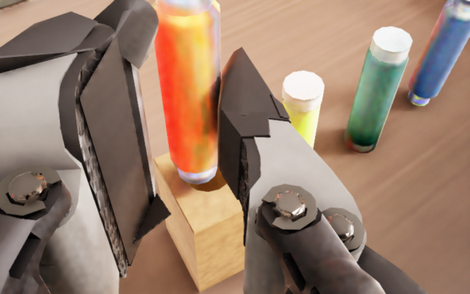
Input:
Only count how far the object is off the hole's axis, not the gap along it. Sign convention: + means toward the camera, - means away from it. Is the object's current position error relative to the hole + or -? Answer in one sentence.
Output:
The error is +.
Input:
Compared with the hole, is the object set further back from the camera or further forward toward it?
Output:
Further forward
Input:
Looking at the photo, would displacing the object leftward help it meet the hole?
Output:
No
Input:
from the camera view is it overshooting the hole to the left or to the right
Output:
to the left
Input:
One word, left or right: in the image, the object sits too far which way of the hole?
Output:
left
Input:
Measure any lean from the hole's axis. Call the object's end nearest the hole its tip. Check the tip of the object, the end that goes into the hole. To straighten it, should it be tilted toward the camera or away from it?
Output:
Away from it
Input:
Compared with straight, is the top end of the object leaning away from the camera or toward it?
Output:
Away
